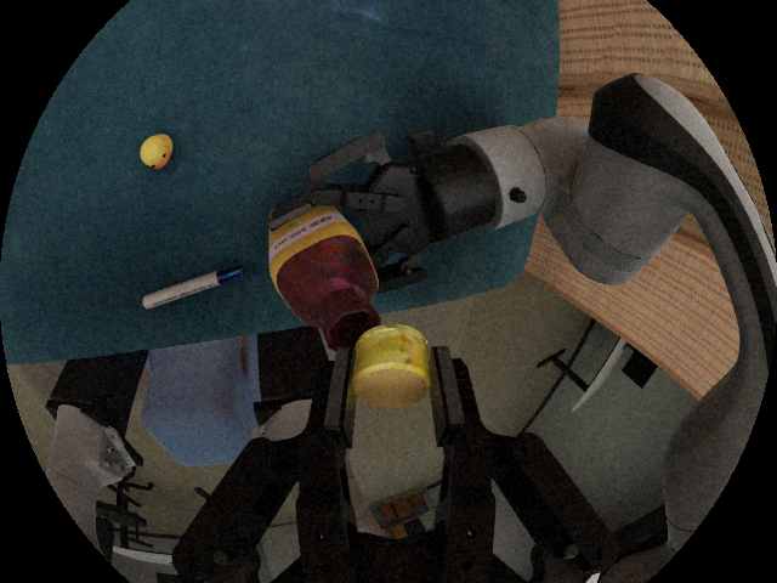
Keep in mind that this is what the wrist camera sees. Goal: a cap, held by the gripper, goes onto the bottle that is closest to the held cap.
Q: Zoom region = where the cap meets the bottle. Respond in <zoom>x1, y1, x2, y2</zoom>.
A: <zoom>300, 280, 470, 450</zoom>
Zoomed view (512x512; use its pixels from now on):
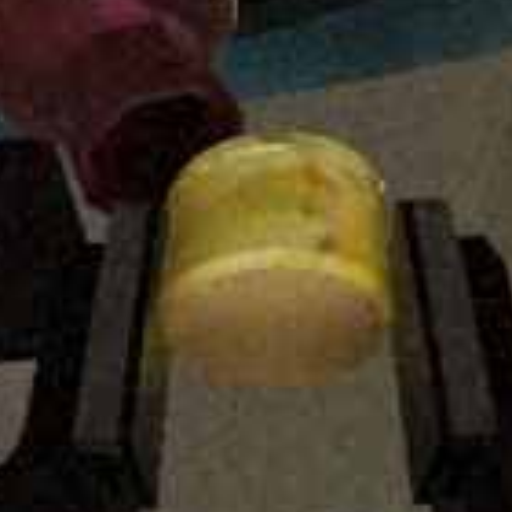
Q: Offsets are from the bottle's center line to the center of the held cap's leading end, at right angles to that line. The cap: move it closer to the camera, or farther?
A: Closer
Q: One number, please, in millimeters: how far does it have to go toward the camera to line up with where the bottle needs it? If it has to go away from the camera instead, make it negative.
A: +9.0 mm
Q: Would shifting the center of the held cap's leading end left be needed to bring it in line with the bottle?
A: yes
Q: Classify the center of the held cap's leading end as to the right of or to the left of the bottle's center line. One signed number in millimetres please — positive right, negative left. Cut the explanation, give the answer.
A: 10.8
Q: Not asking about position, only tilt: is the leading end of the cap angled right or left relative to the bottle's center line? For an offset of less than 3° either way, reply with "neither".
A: right
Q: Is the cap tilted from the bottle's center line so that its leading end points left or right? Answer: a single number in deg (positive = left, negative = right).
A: -22
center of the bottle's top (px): [165, 160]
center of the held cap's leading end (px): [277, 212]
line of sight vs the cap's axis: 45°
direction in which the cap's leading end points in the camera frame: [0.00, -0.54, 0.84]
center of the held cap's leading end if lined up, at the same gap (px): [192, 213]
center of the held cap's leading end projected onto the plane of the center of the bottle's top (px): [245, 162]
